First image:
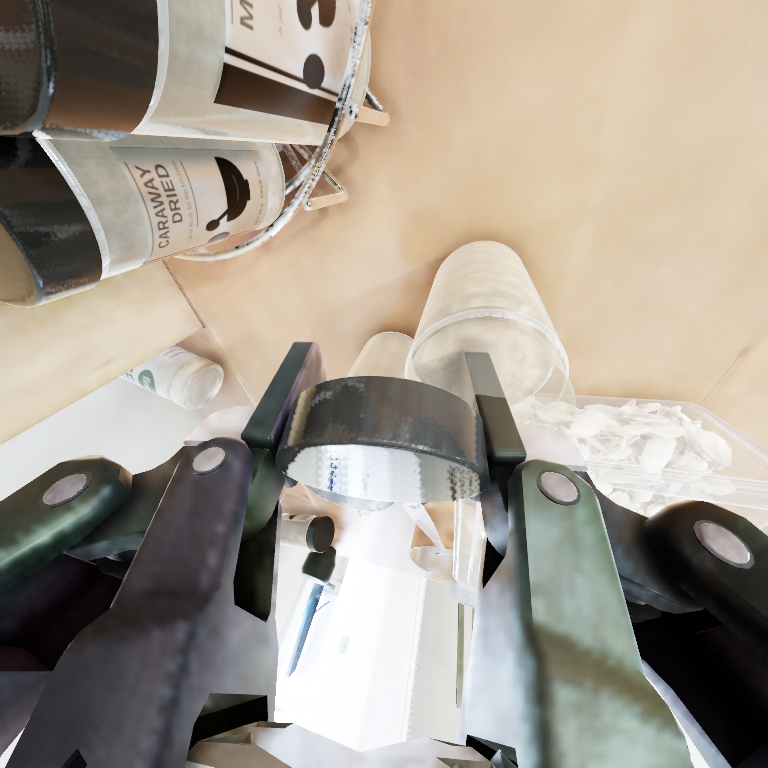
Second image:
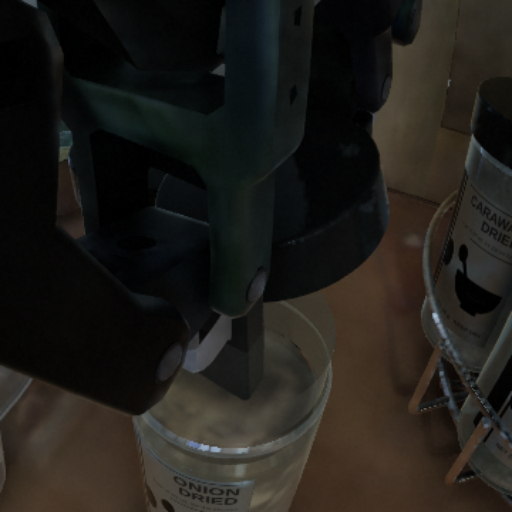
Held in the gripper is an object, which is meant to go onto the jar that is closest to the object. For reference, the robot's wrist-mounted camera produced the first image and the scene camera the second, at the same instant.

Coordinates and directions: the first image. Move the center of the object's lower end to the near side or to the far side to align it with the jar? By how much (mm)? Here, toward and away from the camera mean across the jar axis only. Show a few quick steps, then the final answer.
The first image: leading end at (385, 429), jar at (479, 413)
The second image: leading end at (279, 221), jar at (232, 322)
Let g be the gap along the axis, d the offset away from the first image's camera, and s the offset to the right in the first image
s ≈ -21.4 mm
In the first image it looks 4.4 mm out along the axis: 0.7 g + 0.69 d + 0.16 s = 4.4
In the second image it looks 8.7 mm across the axis (right is positive): -0.87 d - 0.5 s = 8.7
Solving: g = 8.9 mm, d = 2.3 mm
Answer: near side, 2.3 mm
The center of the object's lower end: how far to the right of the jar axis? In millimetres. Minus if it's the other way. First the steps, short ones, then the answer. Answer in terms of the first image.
Leading end at (385, 429), jar at (479, 413)
Gap along the axis ≈ 8.8 mm
Pushed straight on, it lands at (394, 404)
Its miss has a component of 85.6 px left
Scale that way ≈ 4.0 px/mm
Offset = 85.6 / 4.0 = 21.4 mm
Answer: -21.4
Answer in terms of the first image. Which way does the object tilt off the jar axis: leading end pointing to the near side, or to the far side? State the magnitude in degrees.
near side, 16 degrees
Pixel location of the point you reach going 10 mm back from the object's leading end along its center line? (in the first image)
(381, 470)
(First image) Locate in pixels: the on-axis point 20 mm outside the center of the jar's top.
(479, 488)
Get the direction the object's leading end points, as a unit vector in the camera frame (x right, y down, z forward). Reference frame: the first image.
[0.10, -0.83, 0.56]
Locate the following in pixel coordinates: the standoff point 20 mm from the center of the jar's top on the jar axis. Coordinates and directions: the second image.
(236, 238)
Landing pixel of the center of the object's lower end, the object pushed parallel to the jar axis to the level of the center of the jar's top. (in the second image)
(276, 254)
